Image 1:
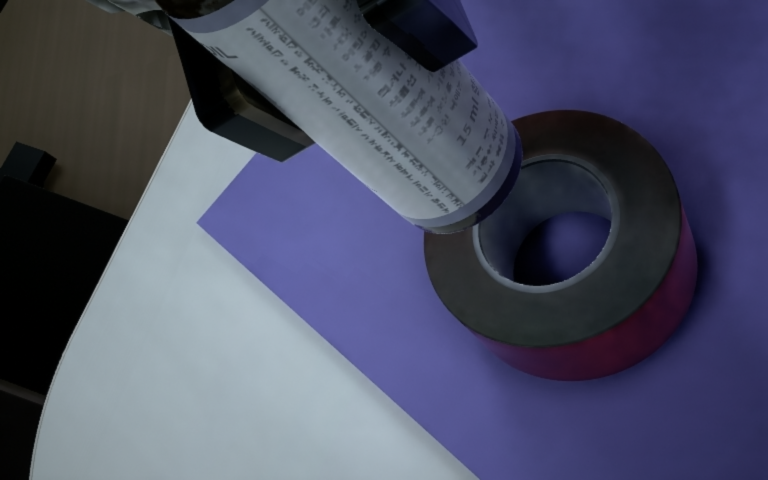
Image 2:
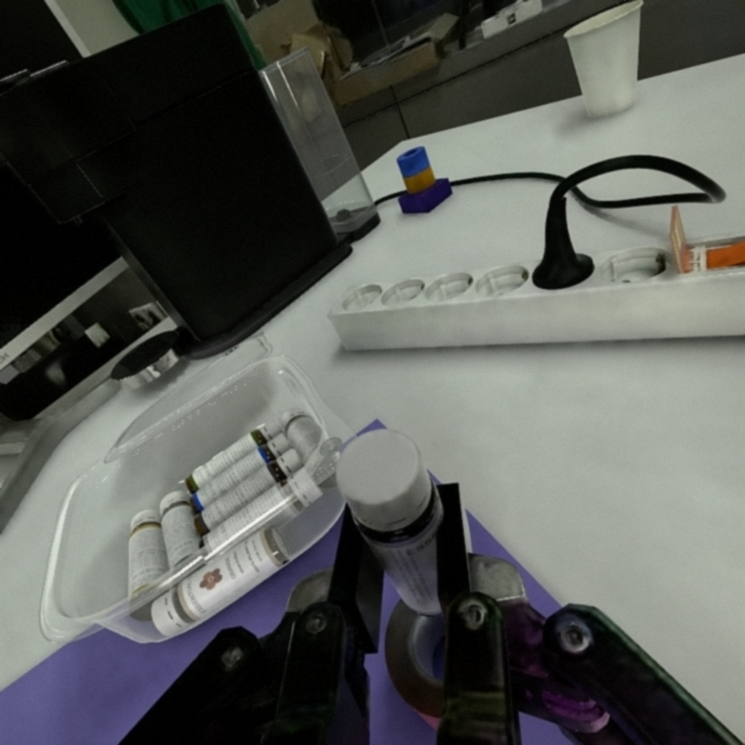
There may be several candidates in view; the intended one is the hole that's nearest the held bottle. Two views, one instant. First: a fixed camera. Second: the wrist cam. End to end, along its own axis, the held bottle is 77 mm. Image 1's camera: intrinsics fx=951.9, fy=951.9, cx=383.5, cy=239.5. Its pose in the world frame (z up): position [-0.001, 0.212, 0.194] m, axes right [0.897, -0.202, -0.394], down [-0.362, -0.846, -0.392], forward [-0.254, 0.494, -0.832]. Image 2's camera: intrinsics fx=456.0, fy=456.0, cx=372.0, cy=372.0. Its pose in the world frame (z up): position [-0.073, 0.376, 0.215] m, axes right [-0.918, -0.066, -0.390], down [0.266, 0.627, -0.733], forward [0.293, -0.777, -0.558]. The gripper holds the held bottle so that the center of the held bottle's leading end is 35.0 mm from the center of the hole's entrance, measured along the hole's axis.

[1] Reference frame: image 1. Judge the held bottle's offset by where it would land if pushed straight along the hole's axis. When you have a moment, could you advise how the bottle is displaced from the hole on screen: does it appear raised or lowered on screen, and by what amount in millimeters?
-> Lowered, 6.3 mm
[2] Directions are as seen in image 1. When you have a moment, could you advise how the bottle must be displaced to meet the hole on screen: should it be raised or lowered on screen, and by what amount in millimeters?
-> Raised, 6.3 mm
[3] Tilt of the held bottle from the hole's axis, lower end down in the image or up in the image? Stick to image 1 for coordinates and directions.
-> Down
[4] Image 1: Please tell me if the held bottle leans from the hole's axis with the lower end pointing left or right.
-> Right
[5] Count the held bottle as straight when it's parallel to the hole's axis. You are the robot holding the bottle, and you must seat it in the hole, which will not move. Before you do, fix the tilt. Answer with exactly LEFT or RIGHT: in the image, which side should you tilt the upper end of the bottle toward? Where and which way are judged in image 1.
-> RIGHT
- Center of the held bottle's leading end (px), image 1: (461,174)
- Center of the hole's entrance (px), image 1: (542,221)
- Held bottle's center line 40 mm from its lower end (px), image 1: (319,31)
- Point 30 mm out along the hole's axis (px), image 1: (498,149)
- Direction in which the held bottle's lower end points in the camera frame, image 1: [0.54, 0.43, 0.72]
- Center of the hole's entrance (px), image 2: (445,639)
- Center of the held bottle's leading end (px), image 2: (431,582)
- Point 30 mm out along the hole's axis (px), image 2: (419,605)
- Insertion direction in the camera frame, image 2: [0.39, 0.73, 0.56]
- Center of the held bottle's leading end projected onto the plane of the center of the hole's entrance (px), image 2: (459,624)
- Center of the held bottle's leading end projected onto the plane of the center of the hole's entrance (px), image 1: (519,254)
